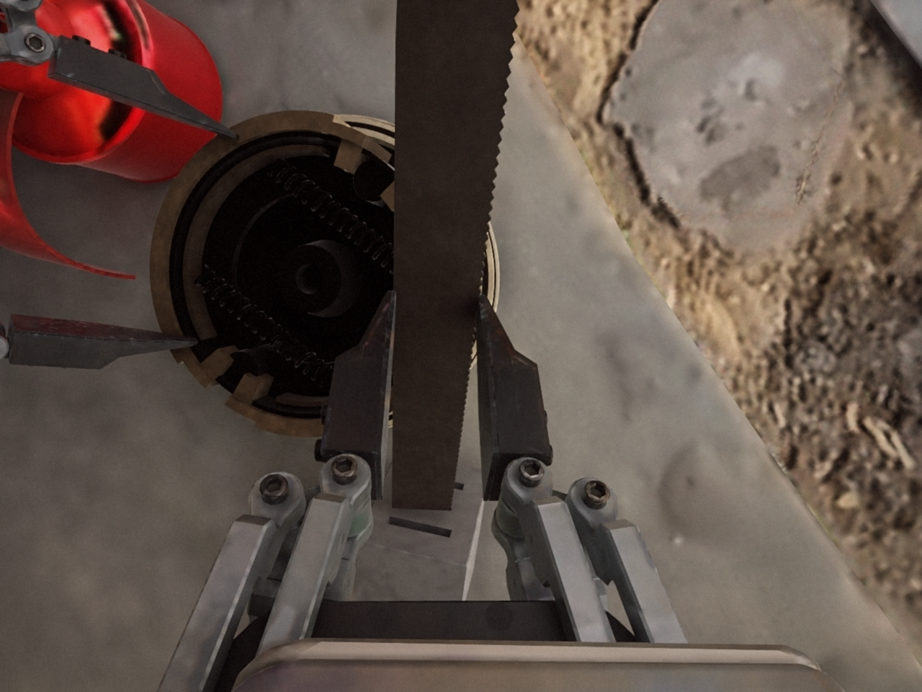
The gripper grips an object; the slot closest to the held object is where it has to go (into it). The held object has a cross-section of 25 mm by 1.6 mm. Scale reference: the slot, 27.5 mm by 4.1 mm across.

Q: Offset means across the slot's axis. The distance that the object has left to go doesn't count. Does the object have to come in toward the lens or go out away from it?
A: in
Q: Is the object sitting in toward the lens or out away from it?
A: out
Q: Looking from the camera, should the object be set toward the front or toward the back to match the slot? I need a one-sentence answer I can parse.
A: It should be set toward the front.
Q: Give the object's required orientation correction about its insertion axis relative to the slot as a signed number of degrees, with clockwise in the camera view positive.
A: 13°
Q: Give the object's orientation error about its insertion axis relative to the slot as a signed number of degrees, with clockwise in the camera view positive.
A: -13°
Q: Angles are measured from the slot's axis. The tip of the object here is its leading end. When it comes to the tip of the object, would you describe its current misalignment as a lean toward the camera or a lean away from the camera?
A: Away
